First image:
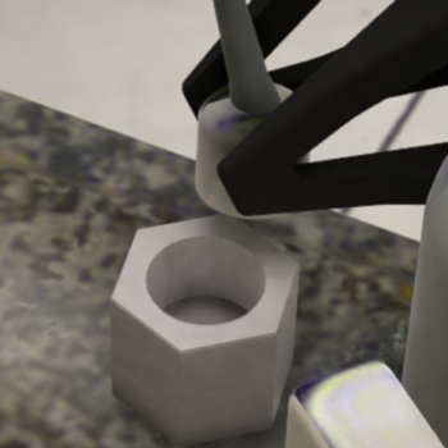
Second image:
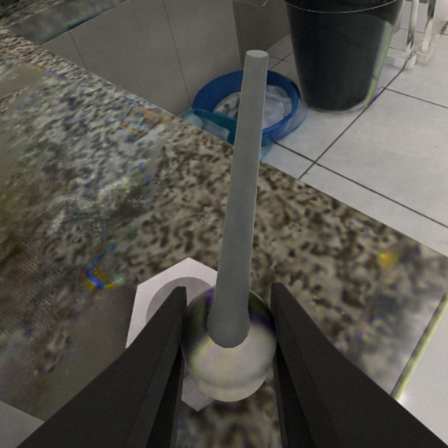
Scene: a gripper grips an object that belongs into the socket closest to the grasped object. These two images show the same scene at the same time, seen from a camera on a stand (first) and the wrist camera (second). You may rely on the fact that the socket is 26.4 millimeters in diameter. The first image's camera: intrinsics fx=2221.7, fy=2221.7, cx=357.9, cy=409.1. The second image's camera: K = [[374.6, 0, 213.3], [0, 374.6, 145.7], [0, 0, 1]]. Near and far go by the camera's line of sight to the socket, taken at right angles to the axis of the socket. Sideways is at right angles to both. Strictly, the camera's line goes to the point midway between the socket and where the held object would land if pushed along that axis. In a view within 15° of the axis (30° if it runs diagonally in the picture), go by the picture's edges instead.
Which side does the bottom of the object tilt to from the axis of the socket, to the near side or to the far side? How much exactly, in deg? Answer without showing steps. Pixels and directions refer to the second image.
8 deg to the far side

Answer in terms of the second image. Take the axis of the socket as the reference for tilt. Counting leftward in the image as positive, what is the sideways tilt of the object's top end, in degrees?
-5°

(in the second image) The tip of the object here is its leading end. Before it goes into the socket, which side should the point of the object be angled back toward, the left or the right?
It should be angled back toward the right.

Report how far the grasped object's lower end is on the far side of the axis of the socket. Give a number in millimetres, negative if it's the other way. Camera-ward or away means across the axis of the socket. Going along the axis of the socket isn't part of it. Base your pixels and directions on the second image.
-21.5
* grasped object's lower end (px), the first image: [251, 185]
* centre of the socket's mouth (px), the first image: [205, 279]
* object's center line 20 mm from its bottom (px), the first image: [256, 110]
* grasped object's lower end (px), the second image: [228, 350]
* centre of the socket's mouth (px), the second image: [183, 313]
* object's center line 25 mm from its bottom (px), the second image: [228, 322]
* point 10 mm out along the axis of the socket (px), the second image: [176, 300]
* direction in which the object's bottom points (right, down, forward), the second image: [0.03, 0.67, 0.74]
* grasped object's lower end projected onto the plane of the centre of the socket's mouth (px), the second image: [232, 360]
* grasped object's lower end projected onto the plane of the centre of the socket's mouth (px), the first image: [249, 213]

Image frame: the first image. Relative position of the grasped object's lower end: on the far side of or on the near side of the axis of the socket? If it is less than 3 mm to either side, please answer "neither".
far side

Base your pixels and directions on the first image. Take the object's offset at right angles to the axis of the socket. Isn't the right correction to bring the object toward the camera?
Yes

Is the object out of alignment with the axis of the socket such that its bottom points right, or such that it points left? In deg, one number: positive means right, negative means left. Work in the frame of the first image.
-1
